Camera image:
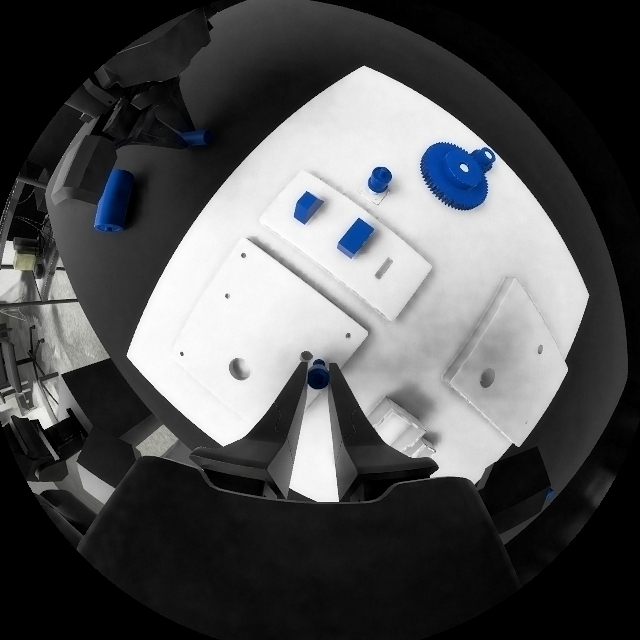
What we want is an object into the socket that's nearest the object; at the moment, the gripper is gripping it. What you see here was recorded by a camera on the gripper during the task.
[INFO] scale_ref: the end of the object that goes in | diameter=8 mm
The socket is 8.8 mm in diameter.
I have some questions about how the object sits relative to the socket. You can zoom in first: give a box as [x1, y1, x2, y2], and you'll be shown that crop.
[260, 310, 360, 410]
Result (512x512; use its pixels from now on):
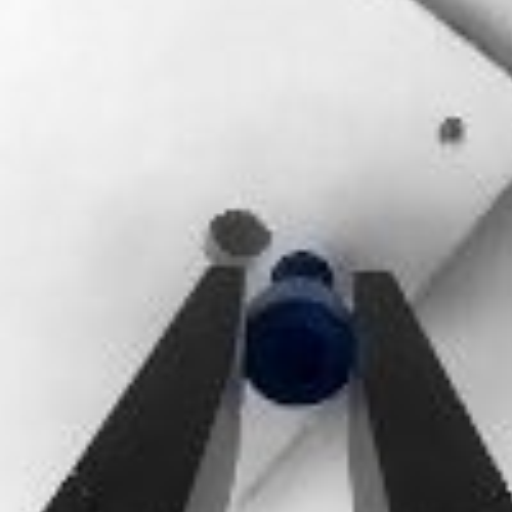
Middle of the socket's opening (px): (237, 243)
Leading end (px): (302, 279)
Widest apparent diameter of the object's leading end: 63 px
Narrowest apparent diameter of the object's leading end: 59 px
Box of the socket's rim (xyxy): [204, 211, 271, 275]
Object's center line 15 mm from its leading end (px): (299, 316)
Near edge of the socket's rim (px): (243, 211)
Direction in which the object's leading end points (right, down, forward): [0.01, -0.10, 1.00]
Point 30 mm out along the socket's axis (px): (215, 316)
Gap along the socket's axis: 0.44 cm
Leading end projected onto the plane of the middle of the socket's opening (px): (302, 270)
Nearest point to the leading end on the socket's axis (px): (235, 252)
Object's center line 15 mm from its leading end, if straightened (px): (298, 316)
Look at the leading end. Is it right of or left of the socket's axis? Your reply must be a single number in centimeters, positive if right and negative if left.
0.91
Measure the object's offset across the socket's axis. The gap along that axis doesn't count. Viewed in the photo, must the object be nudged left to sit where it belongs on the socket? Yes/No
Yes
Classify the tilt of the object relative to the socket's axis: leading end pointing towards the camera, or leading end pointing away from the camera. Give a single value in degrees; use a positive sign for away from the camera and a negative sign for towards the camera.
0
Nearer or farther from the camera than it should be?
farther
